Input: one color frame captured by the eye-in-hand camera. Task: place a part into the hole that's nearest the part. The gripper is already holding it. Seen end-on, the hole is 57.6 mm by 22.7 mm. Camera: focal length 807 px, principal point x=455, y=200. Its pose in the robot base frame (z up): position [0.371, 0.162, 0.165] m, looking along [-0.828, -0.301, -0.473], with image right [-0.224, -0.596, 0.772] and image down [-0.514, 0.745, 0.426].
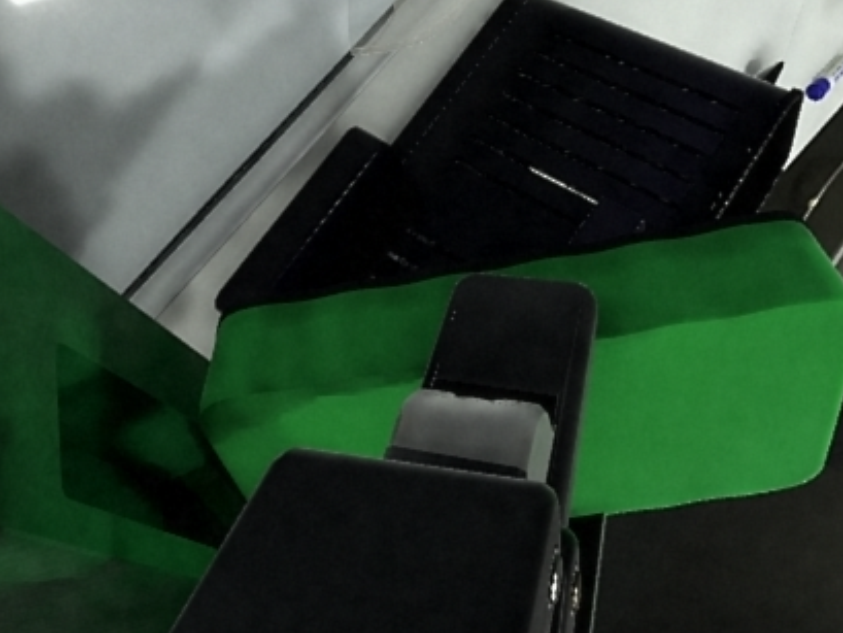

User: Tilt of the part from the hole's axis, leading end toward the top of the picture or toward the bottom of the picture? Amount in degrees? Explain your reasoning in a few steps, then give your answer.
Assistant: Leading end at x=249, y=444
50 mm back along its center line: x=521, y=400
If it were straight, that would be at x=500, y=333
The difference has a component of 69.6 px toward the bottom of the picture
At about 5.67 px/mm, that's 69.6 / 5.67 = 12.3 mm
Its tail end leans asin(12.3 / 50) = 14° that way, so its leading end points toward the top of the picture
Answer: Up, 14 deg

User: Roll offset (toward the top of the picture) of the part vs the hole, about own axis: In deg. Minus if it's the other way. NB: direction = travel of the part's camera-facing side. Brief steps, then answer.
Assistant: Across its leading end, its midline runs from x=242, y=498 to x=255, y=396
Matched to the hole, that would run from x=247, y=504 to x=250, y=389
So it's rolled about 15° toward the top of the picture
Answer: 15

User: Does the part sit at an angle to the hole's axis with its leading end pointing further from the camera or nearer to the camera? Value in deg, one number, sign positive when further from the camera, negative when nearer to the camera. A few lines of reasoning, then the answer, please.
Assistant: If it were straight, the part would be seen about 71° from end-on
It's seen about 71° from end-on
Its tail end leans 71 - 71 = 0°
Answer: 0

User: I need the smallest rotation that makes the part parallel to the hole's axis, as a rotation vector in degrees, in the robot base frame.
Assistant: [13, 3, 5]

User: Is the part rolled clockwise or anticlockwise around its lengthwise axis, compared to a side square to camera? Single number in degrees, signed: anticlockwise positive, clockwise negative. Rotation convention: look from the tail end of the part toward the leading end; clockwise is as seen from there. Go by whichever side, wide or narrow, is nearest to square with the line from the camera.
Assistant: -34

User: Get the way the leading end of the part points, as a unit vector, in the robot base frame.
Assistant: [0.09, 0.70, -0.71]

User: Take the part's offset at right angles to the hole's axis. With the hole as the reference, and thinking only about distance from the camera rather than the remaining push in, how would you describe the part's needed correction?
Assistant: Closer to the camera

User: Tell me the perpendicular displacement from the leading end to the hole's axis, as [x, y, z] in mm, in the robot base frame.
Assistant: [18.4, 3.4, 5.4]

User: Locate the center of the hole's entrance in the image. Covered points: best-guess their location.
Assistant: x=172, y=466

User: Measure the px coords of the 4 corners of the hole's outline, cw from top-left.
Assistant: x=52, y=337, x=240, y=448, x=263, y=565, x=63, y=496

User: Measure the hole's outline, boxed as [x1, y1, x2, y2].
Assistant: [52, 337, 263, 565]

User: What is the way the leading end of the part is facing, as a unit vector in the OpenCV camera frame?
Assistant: [-0.98, 0.17, 0.04]

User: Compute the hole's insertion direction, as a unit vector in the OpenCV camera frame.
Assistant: [-0.91, 0.40, 0.00]

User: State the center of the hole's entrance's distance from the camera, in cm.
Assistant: 14.2 cm

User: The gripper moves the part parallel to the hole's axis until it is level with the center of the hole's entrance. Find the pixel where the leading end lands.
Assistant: x=219, y=457

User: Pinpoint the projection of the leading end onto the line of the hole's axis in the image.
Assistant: x=206, y=451
